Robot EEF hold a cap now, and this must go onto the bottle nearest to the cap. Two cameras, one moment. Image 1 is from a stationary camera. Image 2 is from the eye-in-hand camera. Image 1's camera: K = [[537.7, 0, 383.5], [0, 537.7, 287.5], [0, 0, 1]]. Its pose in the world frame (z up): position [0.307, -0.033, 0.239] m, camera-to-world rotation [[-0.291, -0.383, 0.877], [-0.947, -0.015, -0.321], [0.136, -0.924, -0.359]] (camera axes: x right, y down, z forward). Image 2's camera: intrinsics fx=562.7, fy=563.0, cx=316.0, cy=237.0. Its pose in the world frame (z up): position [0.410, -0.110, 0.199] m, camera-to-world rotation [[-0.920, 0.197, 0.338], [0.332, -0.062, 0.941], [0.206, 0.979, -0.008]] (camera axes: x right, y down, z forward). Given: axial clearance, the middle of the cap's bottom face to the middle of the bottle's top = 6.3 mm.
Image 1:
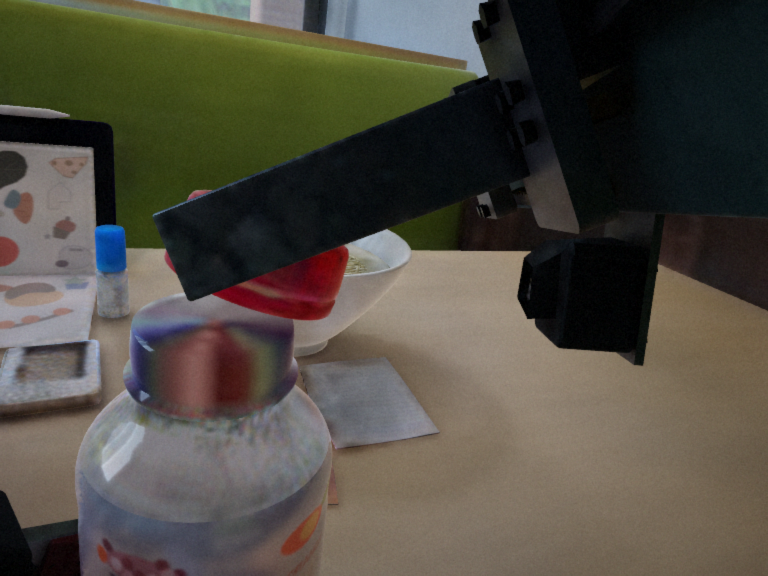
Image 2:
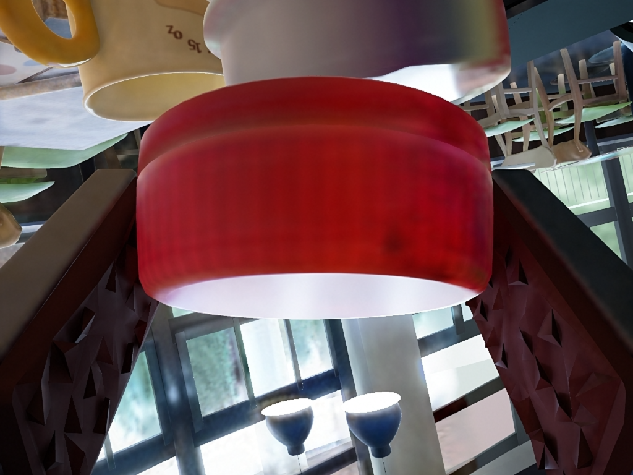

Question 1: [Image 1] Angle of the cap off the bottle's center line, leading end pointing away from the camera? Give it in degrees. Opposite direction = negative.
-6.8
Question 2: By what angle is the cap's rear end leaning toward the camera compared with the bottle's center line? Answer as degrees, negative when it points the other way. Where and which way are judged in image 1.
-6.8
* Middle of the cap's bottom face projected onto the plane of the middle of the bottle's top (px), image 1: [249, 307]
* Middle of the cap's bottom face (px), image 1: [250, 284]
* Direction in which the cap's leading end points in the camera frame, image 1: [-0.38, 0.91, 0.16]
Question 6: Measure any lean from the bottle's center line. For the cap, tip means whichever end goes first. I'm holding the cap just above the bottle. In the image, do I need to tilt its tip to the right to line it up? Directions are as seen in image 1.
Yes
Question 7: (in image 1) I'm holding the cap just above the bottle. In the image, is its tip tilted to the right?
No
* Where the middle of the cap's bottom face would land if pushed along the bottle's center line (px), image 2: [303, 112]
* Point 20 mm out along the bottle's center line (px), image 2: [403, 255]
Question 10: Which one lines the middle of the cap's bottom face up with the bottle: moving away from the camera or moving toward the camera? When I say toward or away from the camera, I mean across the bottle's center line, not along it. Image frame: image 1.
Toward
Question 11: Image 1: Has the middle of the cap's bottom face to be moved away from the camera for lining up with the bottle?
No
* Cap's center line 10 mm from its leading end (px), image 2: [315, 241]
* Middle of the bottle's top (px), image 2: [372, 107]
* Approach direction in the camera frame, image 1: [-0.14, 0.92, 0.36]
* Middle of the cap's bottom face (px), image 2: [314, 162]
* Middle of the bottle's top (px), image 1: [216, 320]
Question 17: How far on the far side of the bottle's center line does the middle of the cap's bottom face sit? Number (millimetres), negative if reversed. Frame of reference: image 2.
-6.0
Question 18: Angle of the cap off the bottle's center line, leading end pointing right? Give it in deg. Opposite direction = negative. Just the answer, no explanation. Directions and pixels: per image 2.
9.6
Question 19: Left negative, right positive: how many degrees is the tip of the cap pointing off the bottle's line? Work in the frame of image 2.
9.6°
